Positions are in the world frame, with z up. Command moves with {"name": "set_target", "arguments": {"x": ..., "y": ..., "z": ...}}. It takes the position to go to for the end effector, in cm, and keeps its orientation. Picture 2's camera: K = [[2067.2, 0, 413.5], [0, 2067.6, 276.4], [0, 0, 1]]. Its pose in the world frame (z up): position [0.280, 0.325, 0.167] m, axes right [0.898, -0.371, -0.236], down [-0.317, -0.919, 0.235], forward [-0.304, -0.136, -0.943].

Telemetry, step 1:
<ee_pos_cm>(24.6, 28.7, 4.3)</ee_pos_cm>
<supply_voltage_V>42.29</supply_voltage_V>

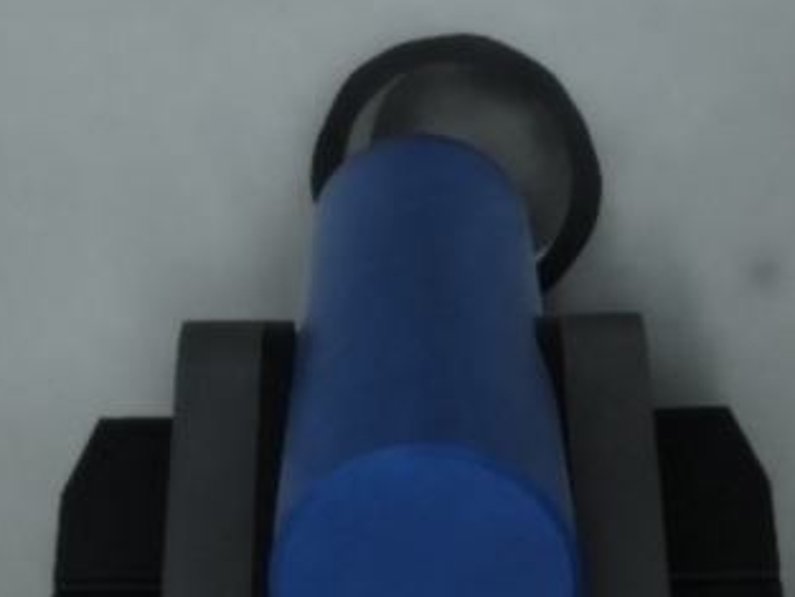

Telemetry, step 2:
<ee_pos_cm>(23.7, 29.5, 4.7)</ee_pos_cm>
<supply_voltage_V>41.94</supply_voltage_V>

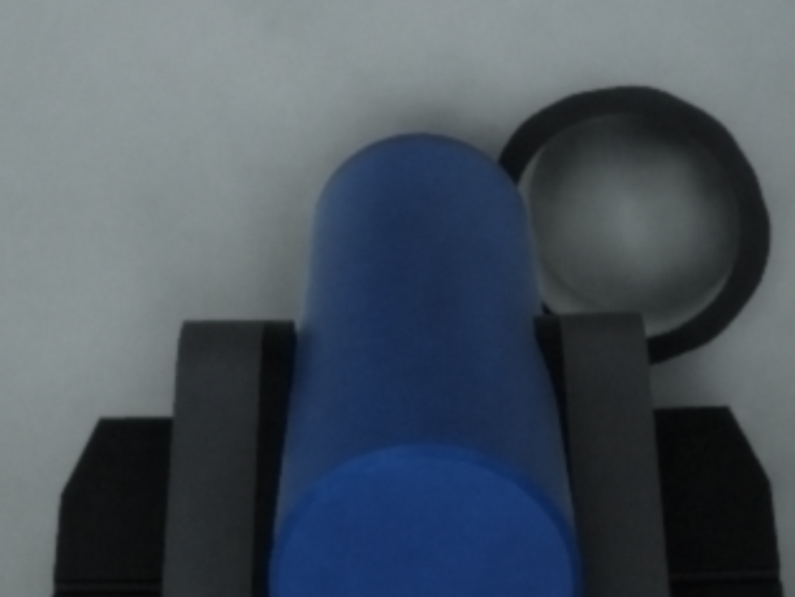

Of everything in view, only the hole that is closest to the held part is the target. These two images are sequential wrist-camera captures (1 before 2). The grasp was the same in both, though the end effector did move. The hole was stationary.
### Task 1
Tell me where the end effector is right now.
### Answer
(23.7, 29.5, 4.7)
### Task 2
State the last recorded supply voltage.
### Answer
41.94 V
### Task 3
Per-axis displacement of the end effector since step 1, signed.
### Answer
(-0.9, 0.8, 0.4)
